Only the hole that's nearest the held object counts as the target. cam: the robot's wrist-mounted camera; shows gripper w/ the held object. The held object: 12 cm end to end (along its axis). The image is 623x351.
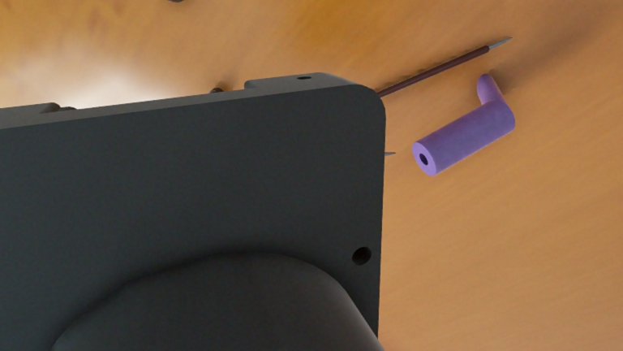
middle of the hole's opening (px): [423, 159]
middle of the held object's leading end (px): [396, 152]
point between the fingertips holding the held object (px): [186, 174]
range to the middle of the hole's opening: 17.2 cm
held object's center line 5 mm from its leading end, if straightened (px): [386, 158]
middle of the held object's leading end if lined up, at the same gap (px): [409, 167]
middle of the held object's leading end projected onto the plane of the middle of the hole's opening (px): [409, 145]

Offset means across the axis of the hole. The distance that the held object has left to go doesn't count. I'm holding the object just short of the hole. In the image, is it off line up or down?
up

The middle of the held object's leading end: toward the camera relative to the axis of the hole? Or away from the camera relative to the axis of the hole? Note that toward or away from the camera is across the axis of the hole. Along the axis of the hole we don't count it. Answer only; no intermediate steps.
away

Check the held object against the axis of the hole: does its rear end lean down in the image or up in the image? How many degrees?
up, 20.8 degrees

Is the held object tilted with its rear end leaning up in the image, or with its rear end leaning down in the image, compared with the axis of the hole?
up
